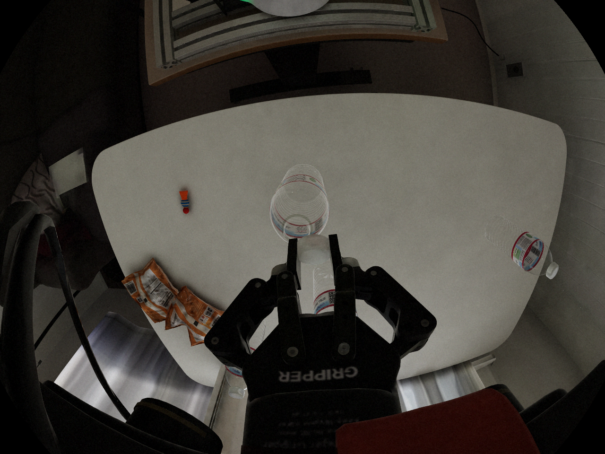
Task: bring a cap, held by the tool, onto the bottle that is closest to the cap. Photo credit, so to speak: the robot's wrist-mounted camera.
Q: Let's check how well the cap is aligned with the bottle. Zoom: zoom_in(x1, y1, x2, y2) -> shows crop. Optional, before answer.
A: zoom_in(260, 180, 370, 290)
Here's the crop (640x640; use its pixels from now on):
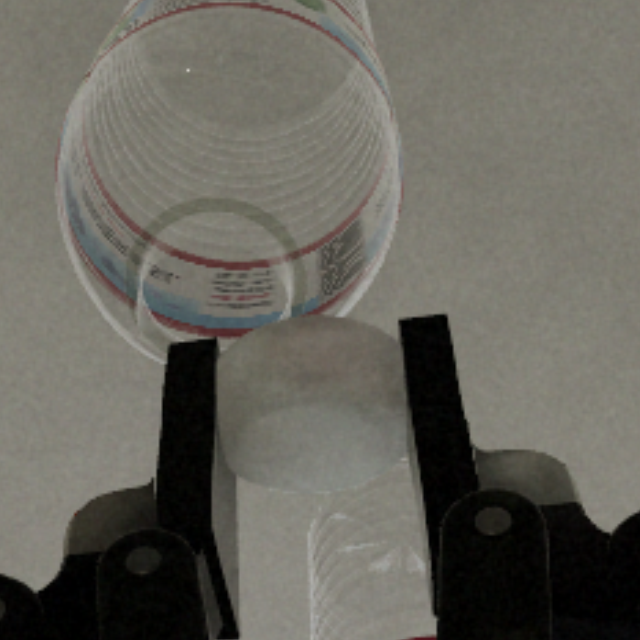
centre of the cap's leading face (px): (310, 376)
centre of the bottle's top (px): (212, 313)
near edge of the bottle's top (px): (212, 240)
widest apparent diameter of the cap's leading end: 201 px
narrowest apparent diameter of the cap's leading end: 119 px
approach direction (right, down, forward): [0.01, -0.39, 0.92]
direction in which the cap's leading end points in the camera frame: [-0.04, -0.76, 0.65]
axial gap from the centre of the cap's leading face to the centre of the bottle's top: 8.2 mm
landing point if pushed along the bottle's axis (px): (309, 350)

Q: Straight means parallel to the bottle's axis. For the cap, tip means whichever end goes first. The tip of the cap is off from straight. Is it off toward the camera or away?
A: toward

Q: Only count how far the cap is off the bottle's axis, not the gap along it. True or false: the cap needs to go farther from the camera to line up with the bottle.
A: False

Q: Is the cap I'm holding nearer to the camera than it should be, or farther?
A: It's farther than it should be.
